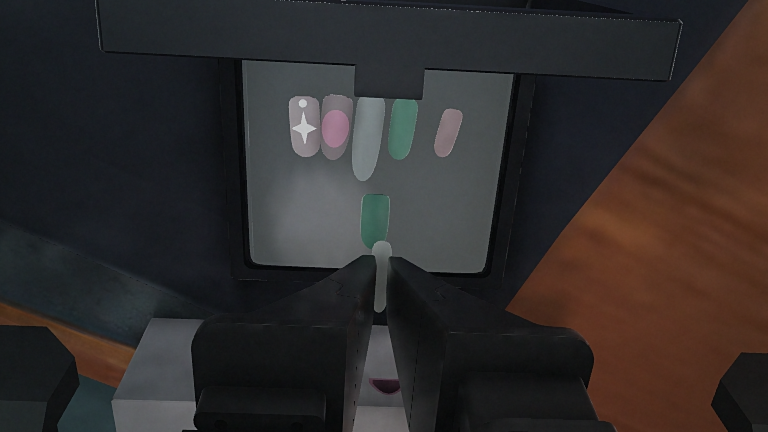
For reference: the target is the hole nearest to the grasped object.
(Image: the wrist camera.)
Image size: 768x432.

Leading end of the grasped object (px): (378, 311)
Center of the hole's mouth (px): (388, 386)
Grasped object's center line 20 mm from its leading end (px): (382, 247)
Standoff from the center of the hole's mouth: 33.1 mm
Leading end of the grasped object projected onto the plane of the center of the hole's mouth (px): (373, 396)
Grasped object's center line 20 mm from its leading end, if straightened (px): (382, 254)

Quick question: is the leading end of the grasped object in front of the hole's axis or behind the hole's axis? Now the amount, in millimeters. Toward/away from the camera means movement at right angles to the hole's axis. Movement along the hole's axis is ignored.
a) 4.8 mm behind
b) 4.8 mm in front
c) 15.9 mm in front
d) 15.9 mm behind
b

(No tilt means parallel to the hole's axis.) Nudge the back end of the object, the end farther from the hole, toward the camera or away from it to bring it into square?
Toward the camera
